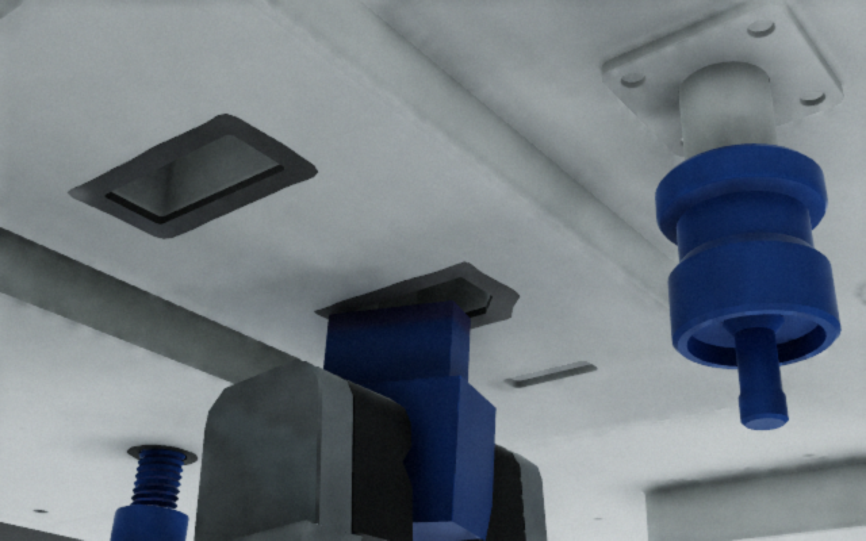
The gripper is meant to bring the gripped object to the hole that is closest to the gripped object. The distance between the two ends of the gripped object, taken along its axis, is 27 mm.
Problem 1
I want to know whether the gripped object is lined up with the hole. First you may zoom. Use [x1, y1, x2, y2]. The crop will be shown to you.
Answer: [180, 160, 510, 490]
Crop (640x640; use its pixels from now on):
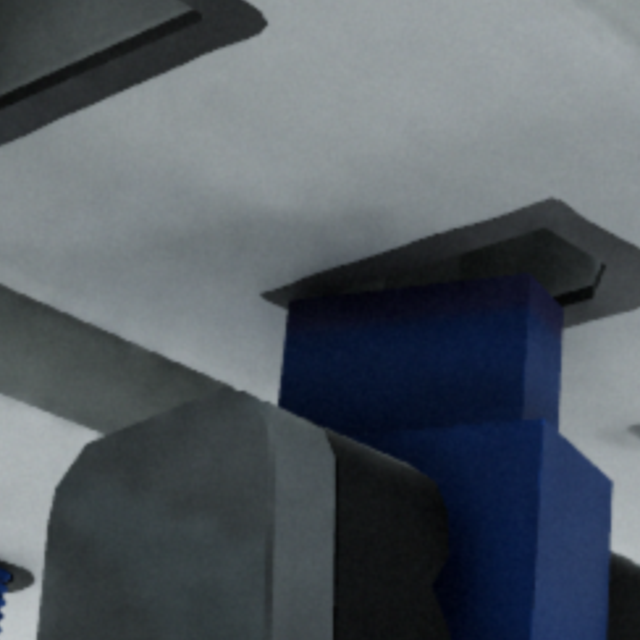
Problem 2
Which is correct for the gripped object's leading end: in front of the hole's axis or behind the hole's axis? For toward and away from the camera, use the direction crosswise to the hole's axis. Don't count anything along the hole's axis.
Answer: behind
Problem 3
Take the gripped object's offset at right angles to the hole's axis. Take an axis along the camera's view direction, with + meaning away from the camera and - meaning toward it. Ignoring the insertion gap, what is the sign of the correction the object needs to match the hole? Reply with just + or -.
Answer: -
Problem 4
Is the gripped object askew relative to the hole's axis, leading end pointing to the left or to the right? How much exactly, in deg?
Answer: 1.3° right
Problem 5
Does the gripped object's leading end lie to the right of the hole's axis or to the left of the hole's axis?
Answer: left
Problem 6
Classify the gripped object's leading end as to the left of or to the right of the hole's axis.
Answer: left
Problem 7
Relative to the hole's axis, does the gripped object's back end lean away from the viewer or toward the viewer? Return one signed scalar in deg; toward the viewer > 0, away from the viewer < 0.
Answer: -1.6
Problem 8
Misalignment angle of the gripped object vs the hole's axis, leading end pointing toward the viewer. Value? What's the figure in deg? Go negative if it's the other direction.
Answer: 1.6
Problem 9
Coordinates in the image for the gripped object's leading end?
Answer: x=431, y=310
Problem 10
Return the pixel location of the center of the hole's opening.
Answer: x=475, y=291
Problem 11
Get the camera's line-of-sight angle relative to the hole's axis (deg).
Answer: 65.3
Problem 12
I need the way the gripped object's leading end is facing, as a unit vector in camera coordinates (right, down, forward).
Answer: [0.06, -0.90, 0.43]
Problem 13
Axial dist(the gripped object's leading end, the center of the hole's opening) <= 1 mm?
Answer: yes
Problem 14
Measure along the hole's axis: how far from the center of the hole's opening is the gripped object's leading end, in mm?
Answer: 0.6 mm
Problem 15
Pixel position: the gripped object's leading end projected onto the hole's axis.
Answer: x=475, y=300
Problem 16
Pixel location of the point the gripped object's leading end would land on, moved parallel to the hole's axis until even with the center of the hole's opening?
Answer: x=432, y=302
